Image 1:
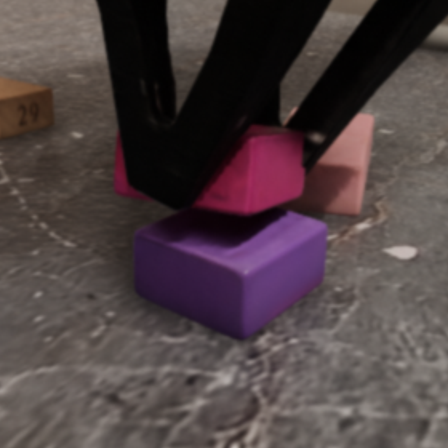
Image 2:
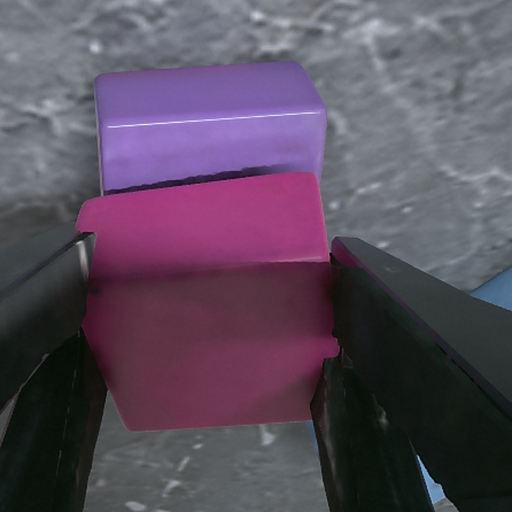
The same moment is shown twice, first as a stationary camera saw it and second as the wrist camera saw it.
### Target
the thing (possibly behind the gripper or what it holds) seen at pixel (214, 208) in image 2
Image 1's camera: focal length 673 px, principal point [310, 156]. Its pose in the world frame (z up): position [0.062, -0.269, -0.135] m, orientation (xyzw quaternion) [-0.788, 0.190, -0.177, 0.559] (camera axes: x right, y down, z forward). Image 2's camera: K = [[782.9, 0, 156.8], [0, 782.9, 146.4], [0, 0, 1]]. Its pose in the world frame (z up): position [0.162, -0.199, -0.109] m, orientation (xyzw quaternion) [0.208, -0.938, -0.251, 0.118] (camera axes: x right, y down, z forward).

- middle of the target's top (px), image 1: [234, 225]
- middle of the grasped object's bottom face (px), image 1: [213, 196]
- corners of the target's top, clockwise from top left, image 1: [130, 229], [225, 188], [330, 221], [246, 273]
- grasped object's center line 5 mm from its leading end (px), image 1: [215, 173]
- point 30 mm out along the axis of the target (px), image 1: [238, 86]
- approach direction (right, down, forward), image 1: [-0.07, 0.95, 0.31]
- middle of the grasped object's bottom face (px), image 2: [216, 265]
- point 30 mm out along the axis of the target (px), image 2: [265, 375]
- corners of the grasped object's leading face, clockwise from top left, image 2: [80, 195], [316, 165], [339, 328], [136, 346]
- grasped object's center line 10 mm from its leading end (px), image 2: [215, 322]
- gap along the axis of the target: 4.8 mm
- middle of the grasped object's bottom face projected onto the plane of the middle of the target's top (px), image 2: [210, 243]
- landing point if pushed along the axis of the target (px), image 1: [212, 217]
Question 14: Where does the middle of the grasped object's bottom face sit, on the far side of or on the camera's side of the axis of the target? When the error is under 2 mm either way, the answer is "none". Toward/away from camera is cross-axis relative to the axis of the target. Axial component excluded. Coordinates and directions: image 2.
far side
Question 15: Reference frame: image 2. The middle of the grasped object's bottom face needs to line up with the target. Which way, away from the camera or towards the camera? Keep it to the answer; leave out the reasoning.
towards
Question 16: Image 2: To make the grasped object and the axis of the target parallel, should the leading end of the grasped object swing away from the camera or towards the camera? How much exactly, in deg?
3° away
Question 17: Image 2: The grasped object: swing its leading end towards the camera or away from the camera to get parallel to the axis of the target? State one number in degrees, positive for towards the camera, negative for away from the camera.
-3
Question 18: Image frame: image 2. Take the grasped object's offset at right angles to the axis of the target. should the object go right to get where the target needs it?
yes
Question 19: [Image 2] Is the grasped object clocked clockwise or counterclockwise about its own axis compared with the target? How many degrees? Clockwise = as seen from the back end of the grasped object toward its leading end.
12° counterclockwise
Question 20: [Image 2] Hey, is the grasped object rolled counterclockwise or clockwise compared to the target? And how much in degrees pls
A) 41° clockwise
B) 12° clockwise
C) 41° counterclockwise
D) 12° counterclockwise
D
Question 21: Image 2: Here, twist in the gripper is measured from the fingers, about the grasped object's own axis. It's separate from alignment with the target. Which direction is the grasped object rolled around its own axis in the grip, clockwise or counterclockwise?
counterclockwise
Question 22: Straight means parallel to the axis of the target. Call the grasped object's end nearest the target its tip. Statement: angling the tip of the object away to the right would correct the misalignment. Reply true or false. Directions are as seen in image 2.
false
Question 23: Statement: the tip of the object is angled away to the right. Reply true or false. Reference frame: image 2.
true
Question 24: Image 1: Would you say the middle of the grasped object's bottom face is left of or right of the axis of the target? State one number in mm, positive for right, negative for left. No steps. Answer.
-4.5
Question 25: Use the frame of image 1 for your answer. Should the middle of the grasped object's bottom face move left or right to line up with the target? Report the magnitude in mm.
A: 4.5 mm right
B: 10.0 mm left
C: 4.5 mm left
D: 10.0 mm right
A
